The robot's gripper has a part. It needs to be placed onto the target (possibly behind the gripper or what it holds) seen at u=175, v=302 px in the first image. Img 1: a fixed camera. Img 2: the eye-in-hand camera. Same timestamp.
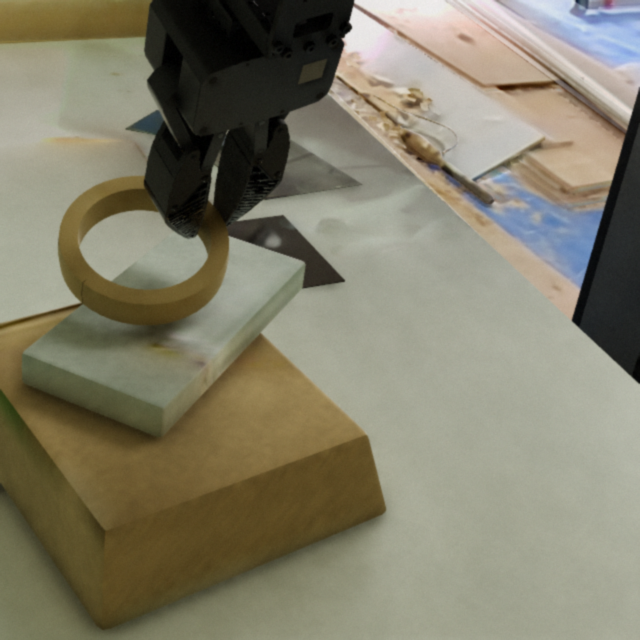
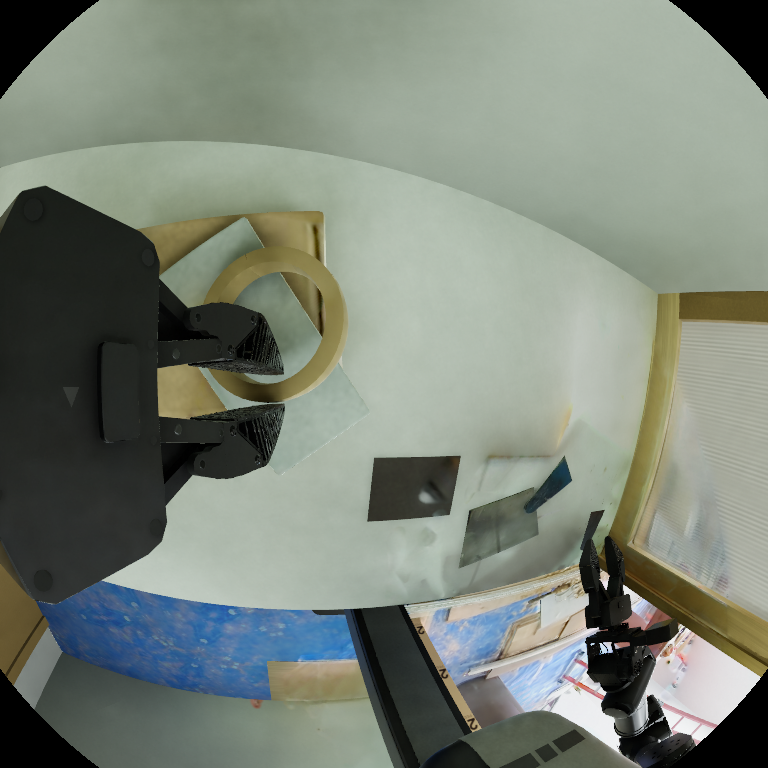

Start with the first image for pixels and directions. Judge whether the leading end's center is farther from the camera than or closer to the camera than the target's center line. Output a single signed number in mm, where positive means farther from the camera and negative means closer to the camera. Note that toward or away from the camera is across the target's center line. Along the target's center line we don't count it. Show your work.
Leading end at [143, 259], target at [175, 302]
Gap along the axis ≈ 23.1 mm
Pushed straight on, it lands at [142, 292]
Its miss has a component of 7.8 px farther from the camera
Scale that way ≈ 0.92 px/mm
Offset = 7.8 / 0.92 = 8.5 mm
So: +8.5
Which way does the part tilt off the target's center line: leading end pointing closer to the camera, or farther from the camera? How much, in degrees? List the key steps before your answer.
Leading end at [143, 259]
20 mm back along its center line: [145, 237]
If it were straight, that would be at [145, 229]
The difference has a component of 5.7 px closer to the camera
At about 0.87 px/mm, that's 5.7 / 0.87 = 6.6 mm
Its tail end leans asin(6.6 / 20) = 19° that way, so its leading end points farther from the camera
So: 19° farther
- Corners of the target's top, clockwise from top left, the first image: [20, 351], [185, 219], [306, 260], [163, 407]
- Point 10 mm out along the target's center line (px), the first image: [176, 288]
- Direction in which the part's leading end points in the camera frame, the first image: [-0.16, 0.60, 0.79]
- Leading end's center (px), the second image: [276, 326]
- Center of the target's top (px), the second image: [255, 347]
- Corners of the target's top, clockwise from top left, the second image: [148, 283], [244, 215], [371, 412], [279, 477]
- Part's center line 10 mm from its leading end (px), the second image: [270, 323]
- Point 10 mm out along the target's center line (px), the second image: [253, 347]
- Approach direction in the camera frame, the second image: [-0.26, -0.13, 0.96]
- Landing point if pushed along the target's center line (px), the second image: [278, 327]
